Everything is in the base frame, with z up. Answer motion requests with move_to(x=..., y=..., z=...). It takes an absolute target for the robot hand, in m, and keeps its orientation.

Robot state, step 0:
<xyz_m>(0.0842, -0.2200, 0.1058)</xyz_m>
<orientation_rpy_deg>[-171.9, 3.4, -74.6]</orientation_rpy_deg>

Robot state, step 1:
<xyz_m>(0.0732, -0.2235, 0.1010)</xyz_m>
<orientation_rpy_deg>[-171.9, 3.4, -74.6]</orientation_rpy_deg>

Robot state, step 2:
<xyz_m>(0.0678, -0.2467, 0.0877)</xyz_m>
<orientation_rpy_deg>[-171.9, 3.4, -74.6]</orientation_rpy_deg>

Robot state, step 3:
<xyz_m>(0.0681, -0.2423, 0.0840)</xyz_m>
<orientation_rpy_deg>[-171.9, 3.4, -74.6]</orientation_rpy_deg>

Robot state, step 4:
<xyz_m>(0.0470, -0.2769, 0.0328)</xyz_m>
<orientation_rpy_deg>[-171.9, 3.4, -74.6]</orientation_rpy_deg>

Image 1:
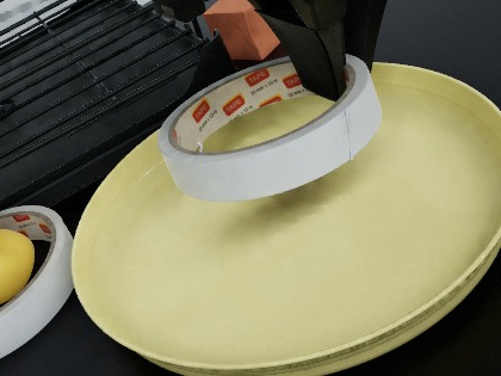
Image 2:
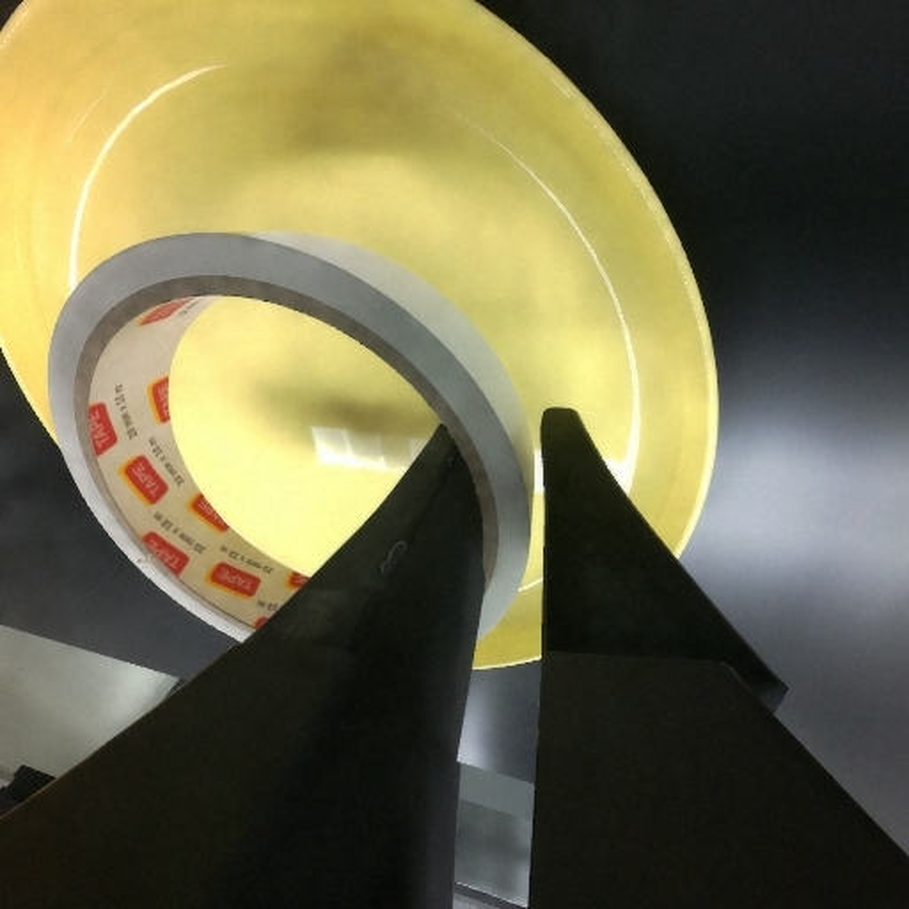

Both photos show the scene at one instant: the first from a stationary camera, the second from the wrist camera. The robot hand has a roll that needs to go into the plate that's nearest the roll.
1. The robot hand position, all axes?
(0.0470, -0.2769, 0.0328)

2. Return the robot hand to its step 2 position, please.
move_to(x=0.0678, y=-0.2467, z=0.0877)

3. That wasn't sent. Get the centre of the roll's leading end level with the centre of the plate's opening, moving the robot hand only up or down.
move_to(x=0.0470, y=-0.2769, z=0.0225)
